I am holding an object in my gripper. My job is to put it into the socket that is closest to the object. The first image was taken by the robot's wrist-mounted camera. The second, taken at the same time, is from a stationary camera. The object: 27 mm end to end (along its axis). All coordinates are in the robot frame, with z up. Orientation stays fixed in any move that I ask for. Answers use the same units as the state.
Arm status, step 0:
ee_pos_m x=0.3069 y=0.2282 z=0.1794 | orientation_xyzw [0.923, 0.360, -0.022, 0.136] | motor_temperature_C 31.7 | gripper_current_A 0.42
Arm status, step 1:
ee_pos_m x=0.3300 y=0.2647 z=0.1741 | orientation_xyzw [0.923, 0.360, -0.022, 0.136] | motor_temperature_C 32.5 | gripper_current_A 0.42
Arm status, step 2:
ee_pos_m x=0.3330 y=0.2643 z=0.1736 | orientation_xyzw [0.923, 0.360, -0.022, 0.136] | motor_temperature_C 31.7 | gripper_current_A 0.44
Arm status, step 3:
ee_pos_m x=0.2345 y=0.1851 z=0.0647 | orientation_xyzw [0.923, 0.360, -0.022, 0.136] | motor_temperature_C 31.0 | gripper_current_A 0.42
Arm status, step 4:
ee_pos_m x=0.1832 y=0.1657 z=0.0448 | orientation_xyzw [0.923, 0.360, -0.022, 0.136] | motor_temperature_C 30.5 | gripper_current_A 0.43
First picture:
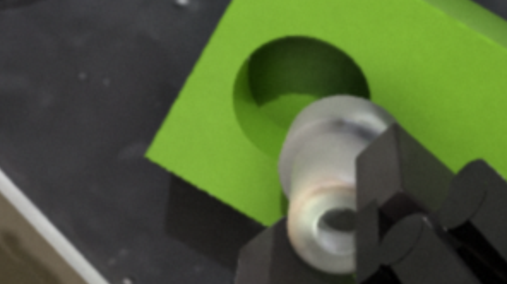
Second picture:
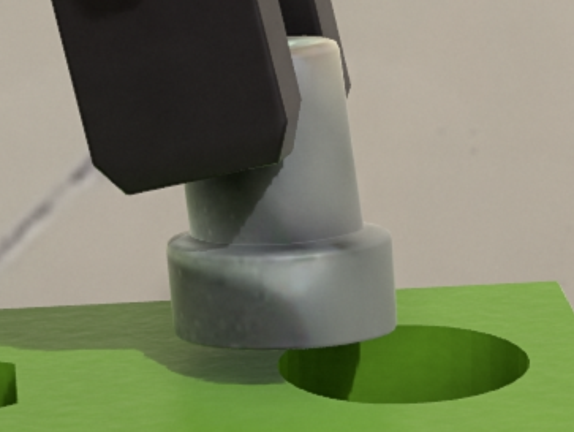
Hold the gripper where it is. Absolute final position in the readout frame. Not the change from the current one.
x=0.1832 y=0.1657 z=0.0448

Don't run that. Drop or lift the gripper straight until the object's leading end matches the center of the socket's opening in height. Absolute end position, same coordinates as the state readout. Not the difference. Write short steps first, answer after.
Now at x=0.1832 y=0.1657 z=0.0448
Move by x=0.0000 y=0.0000 z=-0.0028
x: 0.1832 + 0.0000 = 0.1832
y: 0.1657 + 0.0000 = 0.1657
z: 0.0448 - 0.0028 = 0.0420
=> x=0.1832 y=0.1657 z=0.0420
